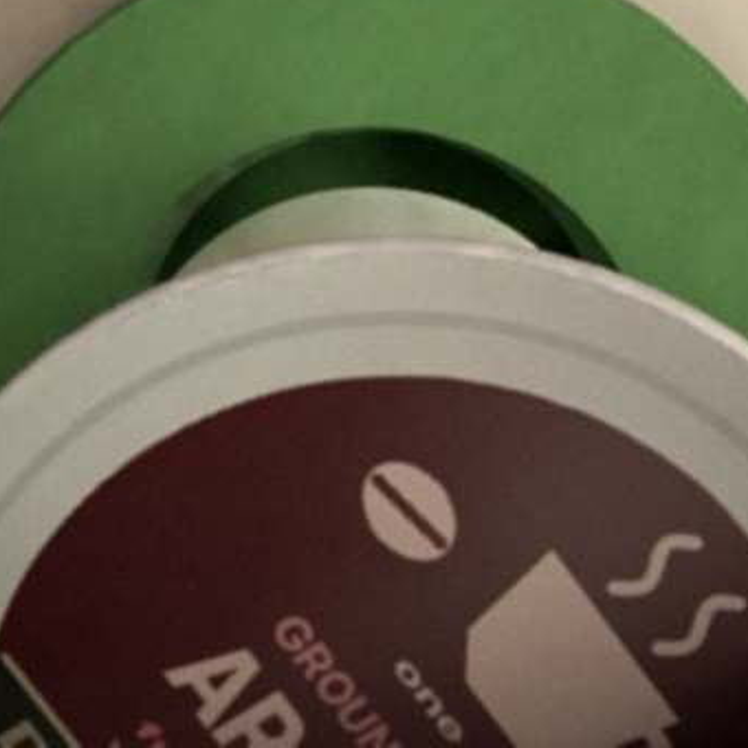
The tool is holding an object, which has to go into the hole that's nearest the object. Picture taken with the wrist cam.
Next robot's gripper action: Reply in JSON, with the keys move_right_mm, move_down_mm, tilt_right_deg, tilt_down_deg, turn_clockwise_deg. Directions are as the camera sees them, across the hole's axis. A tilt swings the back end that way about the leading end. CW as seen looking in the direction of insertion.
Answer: {"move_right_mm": -0.1, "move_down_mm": -0.1, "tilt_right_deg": -3, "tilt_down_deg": -11, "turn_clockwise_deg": 0}
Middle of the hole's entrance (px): (366, 412)
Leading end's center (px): (367, 422)
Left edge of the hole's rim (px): (84, 408)
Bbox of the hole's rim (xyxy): [84, 126, 659, 694]
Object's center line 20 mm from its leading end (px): (378, 543)
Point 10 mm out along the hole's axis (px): (364, 437)
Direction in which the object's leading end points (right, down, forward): [0.05, -0.24, 0.97]

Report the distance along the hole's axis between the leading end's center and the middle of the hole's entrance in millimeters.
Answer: Can't tell exactly when looking along the axis: probably 0 to 11 mm. A side view would help.
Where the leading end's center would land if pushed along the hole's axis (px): (367, 413)
